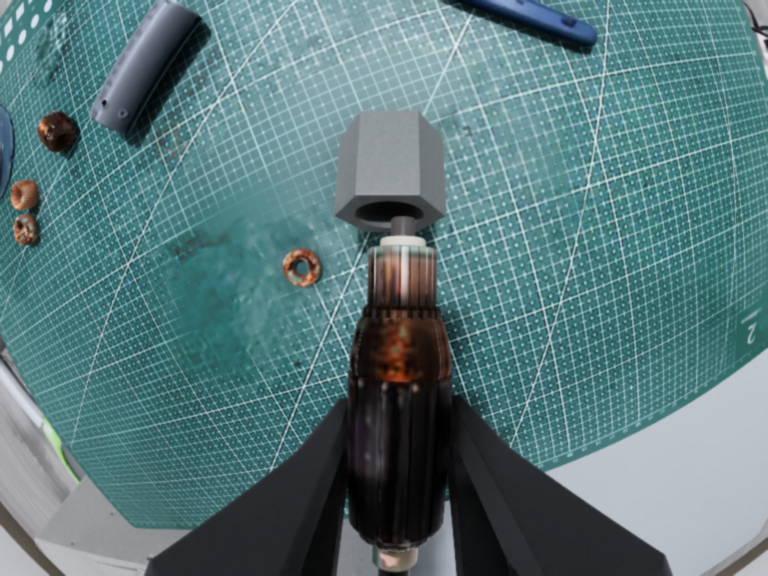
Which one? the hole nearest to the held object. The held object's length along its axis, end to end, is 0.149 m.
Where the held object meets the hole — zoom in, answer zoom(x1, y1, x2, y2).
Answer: zoom(230, 140, 600, 510)
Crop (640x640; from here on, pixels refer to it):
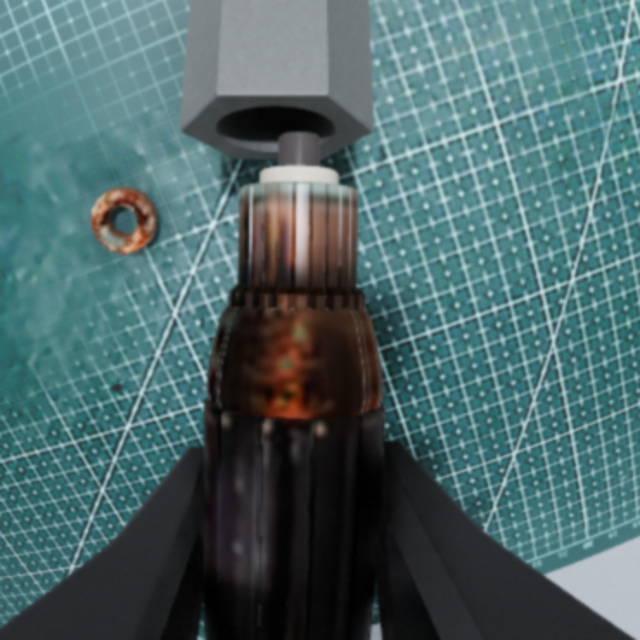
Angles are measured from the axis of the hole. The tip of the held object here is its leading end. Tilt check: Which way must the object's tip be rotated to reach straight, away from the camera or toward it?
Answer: The tip must be rotated 9° away from the camera.
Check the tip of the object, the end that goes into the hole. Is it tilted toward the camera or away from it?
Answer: Toward the camera
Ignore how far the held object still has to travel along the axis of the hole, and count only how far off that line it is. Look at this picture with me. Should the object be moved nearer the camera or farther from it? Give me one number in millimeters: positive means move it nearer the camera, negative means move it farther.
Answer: -4.4 mm
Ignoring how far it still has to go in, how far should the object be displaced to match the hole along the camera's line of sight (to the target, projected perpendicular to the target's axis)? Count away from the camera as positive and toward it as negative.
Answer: +4.4 mm
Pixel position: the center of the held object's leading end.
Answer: (299, 135)
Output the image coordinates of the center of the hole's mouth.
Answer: (276, 131)
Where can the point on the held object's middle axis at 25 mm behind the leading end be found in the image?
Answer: (297, 288)
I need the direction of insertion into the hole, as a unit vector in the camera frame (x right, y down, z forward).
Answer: [0.02, -0.98, 0.19]
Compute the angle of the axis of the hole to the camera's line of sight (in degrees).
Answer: 68
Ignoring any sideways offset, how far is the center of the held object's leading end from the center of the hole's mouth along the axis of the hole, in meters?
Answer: 0.0025 m
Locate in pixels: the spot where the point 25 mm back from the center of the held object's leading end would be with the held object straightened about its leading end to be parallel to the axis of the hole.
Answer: (297, 286)
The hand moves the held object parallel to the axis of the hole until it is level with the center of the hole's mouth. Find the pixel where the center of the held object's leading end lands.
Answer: (299, 121)
